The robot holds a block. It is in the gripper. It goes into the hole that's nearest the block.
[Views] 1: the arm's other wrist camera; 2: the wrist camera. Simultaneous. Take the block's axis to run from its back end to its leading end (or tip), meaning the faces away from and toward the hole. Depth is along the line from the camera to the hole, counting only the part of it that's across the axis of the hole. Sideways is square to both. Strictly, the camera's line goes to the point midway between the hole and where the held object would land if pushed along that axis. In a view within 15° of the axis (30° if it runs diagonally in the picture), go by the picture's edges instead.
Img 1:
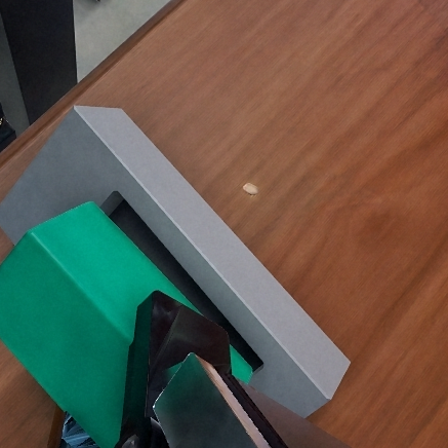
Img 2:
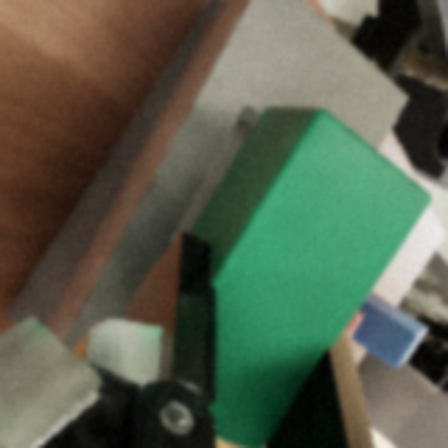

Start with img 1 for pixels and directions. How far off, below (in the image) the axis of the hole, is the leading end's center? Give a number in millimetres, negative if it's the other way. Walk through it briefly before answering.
Leading end at [138, 313], hole at [152, 306]
Gap along the axis ≈ 7.4 mm
Pushed straight in, it lands at [152, 306]
Its miss has a component of 0.5 px toward the bottom of the picture
Scale that way ≈ 3.72 px/mm
Offset = 0.5 / 3.72 = 0.1 mm
So: 0.1

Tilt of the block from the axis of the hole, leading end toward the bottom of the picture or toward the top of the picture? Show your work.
Leading end at [138, 313]
20 mm back along its center line: [103, 347]
If it were straight, that would be at [97, 336]
The difference has a component of 12.6 px toward the bottom of the picture
At about 4.37 px/mm, that's 12.6 / 4.37 = 2.9 mm
Its back end leans asin(2.9 / 20) = 8° that way, so its leading end points toward the top of the picture
So: up

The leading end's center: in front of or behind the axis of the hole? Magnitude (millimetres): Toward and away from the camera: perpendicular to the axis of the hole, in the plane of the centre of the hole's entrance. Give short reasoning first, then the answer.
Img 1: leading end at [138, 313], hole at [152, 306]
Img 2: leading end at [243, 258], hole at [232, 253]
Let g be the gap along the axis, d the offset away from img 1's camera, and s the offset downward in img 1
s ≈ 0.1 mm
In img 1 it looks 4.1 mm out along the axis: 0.53 g + 0.85 d = 4.1
In img 2 it looks 2.6 mm out along the axis: 0.39 g - 0.86 d - 0.33 s = 2.6
Solving: g = 7.3 mm, d = 0.3 mm
So: behind, 0.3 mm

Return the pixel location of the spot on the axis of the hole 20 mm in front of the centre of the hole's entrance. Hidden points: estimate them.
[114, 326]

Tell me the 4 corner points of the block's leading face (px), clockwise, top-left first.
[91, 197], [257, 369], [184, 427], [36, 265]

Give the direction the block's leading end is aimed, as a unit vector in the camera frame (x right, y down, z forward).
[0.43, -0.22, 0.88]

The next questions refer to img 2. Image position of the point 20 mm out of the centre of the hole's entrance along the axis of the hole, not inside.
[268, 268]

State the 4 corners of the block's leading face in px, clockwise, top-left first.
[265, 103], [362, 176], [224, 388], [122, 341]

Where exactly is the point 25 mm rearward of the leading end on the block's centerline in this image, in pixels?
[281, 293]

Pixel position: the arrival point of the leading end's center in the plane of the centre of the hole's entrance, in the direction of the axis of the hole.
[231, 253]
